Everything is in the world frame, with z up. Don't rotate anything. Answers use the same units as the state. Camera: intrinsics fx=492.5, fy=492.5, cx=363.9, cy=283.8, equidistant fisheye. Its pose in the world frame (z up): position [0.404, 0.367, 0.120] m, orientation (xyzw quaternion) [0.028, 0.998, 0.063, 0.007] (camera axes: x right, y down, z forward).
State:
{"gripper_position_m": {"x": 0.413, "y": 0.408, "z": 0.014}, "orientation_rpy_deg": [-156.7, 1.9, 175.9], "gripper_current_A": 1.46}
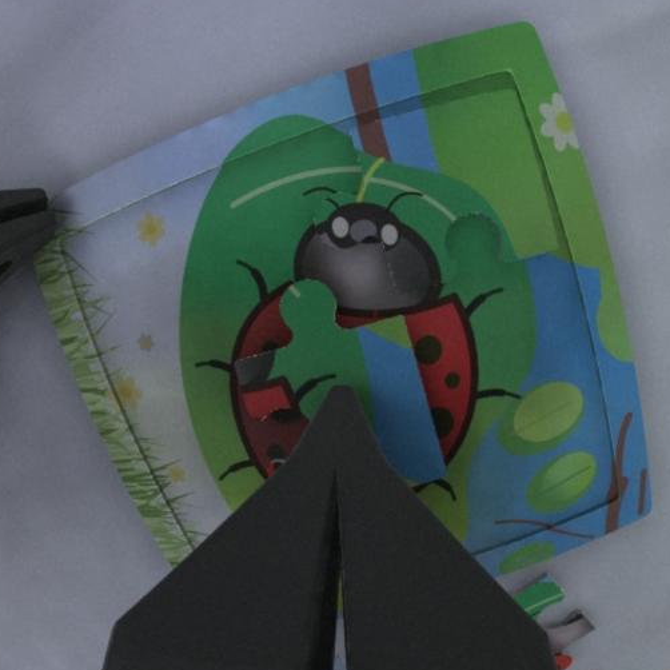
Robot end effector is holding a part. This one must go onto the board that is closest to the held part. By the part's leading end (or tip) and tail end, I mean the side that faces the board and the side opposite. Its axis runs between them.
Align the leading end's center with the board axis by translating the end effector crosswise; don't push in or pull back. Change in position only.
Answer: {"x": -0.002, "y": -0.006, "z": 0.000}

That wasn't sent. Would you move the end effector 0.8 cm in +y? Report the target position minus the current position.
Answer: {"x": 0.000, "y": 0.008, "z": 0.000}
